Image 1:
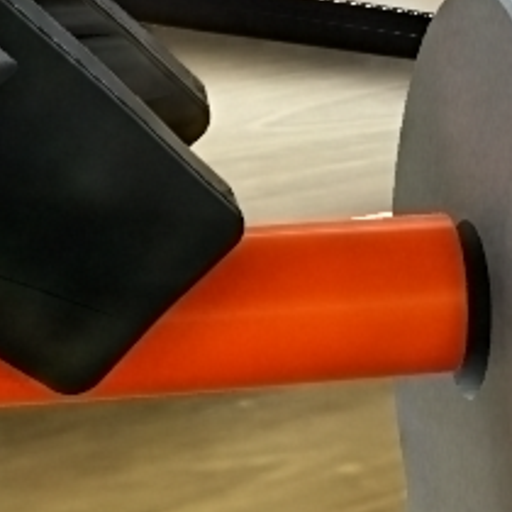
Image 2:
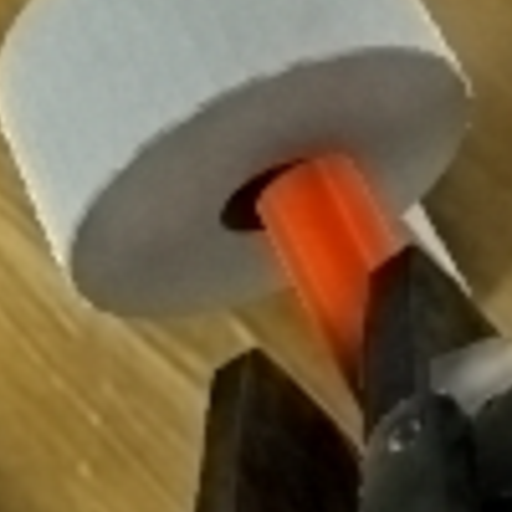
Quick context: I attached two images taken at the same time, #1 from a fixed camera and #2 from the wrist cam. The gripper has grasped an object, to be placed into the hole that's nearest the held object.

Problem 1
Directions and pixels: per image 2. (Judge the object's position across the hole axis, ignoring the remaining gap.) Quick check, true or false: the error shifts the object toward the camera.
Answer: True

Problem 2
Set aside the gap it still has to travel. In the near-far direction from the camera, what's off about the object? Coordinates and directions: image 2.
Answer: It's too near the camera.

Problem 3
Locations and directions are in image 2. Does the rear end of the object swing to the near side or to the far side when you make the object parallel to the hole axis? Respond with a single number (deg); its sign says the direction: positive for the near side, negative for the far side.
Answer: +4

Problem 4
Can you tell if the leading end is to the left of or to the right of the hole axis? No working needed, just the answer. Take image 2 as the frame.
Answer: right

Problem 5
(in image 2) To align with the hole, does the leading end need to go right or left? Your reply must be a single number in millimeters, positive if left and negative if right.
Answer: +4.3
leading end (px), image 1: (450, 292)
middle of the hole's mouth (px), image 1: (466, 308)
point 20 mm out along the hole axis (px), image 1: (258, 315)
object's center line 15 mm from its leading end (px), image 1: (287, 304)
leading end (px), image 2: (303, 184)
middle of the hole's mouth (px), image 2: (275, 197)
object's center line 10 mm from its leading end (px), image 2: (335, 245)
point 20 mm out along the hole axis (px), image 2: (336, 314)
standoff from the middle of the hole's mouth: 3.6 mm
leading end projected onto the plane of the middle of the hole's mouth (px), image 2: (292, 163)
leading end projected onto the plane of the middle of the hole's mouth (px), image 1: (488, 290)

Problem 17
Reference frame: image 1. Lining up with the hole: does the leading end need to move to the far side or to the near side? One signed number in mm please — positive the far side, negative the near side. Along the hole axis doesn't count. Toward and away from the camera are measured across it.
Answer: +7.8

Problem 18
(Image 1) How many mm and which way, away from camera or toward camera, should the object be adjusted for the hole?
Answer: 7.8 mm away from the camera.
